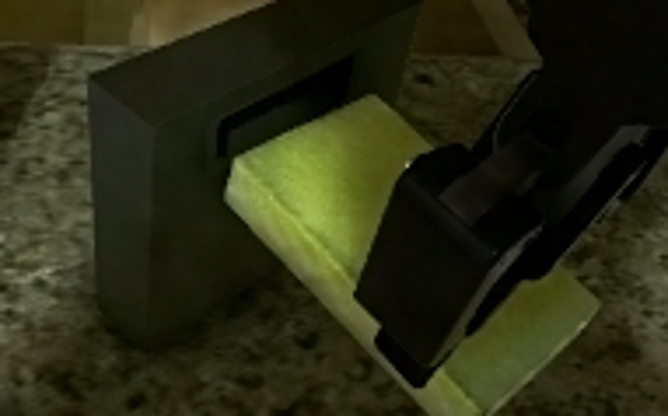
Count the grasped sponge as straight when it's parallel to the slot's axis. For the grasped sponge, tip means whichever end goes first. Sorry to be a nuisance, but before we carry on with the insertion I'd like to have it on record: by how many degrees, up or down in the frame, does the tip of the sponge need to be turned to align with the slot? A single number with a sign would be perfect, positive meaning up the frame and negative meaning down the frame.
-8°
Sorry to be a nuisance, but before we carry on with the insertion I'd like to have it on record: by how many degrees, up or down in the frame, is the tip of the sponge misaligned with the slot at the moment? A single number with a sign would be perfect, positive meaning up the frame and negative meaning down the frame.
+8°
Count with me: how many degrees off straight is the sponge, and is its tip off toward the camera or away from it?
4 degrees, toward the camera.
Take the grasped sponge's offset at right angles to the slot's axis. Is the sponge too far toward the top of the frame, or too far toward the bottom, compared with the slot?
Too far toward the bottom
